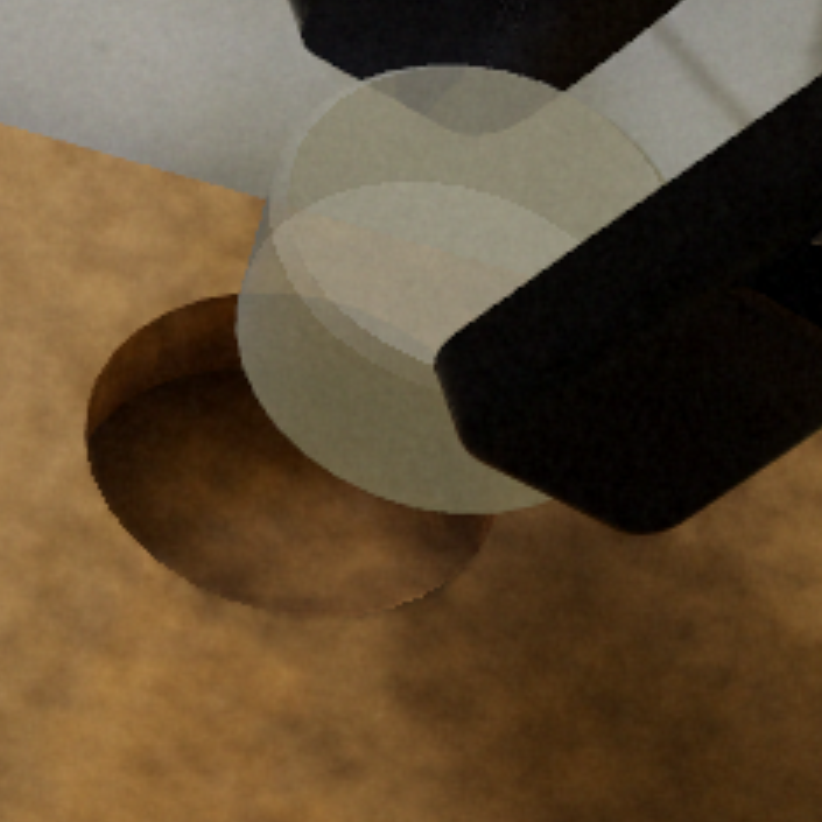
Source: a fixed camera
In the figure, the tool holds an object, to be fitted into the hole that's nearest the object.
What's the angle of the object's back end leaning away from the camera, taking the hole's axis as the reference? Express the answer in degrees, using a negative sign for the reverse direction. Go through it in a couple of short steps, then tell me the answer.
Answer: Leading end at (441, 344)
10 mm back along its center line: (473, 249)
If it were straight, that would be at (472, 241)
The difference has a component of 6.9 px toward the camera
At about 11.41 px/mm, that's 6.9 / 11.41 = 0.6 mm
Its back end leans asin(0.6 / 10) = 3° that way, so its leading end points away from the camera
=> -3

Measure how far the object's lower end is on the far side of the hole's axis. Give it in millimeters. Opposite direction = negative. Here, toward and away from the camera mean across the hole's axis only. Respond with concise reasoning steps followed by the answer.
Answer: Leading end at (441, 344), hole at (294, 451)
Gap along the axis ≈ 9.5 mm
Pushed straight in, it lands at (413, 439)
Its miss has a component of 44.1 px away from the camera
Scale that way ≈ 11.37 px/mm
Offset = 44.1 / 11.37 = 3.9 mm
=> 3.9

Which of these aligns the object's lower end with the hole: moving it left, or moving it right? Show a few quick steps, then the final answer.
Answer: Leading end at (441, 344), hole at (294, 451)
Gap along the axis ≈ 9.5 mm
Pushed straight in, it lands at (413, 439)
Its miss has a component of 111.8 px right
Scale that way ≈ 15.29 px/mm
Offset = 111.8 / 15.29 = 7.3 mm
=> Left
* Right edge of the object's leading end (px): (643, 403)
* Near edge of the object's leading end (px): (397, 503)
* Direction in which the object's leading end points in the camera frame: [-0.12, 0.59, 0.80]
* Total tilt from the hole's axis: 4°
